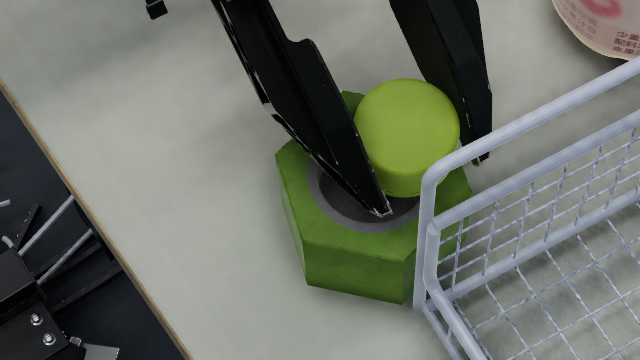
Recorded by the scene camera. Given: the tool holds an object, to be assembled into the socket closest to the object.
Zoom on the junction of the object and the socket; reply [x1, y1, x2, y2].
[260, 0, 570, 310]
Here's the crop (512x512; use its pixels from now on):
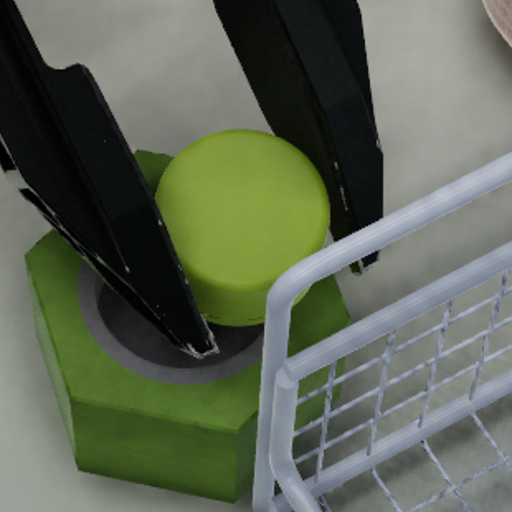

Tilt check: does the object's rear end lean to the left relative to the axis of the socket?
No

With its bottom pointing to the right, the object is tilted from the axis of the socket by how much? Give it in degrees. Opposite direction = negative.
-3.1

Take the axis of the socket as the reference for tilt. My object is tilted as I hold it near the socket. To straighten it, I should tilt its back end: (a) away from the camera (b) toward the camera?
a
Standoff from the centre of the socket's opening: 5.0 mm
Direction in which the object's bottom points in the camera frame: [-0.01, 0.33, 0.94]

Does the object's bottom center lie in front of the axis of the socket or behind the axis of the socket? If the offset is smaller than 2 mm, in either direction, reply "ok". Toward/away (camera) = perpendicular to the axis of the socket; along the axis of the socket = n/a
Behind

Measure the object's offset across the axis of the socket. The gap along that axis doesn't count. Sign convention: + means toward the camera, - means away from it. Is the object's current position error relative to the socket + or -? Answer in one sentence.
The error is -.
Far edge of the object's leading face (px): x=236, y=167
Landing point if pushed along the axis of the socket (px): x=234, y=259
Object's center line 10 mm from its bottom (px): x=239, y=224
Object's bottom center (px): x=235, y=245
